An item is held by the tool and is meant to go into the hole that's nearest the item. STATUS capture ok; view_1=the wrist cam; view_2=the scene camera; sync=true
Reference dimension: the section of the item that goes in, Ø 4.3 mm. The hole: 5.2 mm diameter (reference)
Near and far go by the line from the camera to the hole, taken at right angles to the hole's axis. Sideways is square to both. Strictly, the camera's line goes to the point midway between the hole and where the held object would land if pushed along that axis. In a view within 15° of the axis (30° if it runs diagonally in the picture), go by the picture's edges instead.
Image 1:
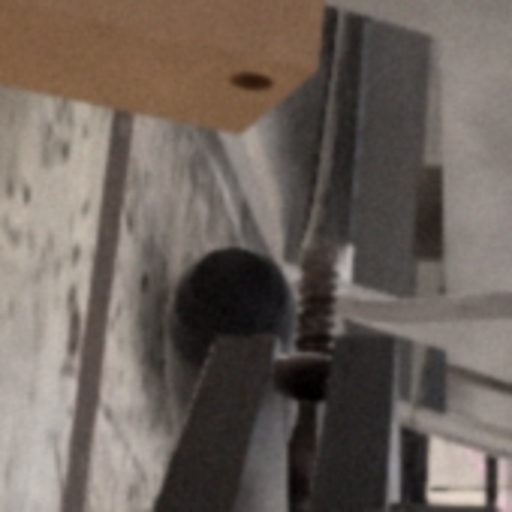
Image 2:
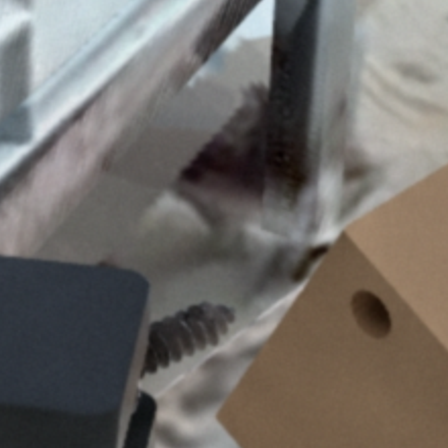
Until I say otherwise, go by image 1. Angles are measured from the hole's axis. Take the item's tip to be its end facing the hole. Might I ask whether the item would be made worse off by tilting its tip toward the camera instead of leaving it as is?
No
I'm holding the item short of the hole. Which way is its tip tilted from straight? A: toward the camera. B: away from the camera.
B
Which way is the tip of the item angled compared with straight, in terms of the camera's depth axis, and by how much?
Away from the camera, 7.9°
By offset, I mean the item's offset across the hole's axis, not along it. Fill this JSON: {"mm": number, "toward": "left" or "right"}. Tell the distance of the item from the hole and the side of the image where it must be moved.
{"mm": 9.7, "toward": "left"}
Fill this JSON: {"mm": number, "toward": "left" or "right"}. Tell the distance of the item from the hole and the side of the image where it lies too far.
{"mm": 9.7, "toward": "right"}
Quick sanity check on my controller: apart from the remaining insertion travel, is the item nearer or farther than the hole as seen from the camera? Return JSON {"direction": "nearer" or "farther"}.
{"direction": "nearer"}
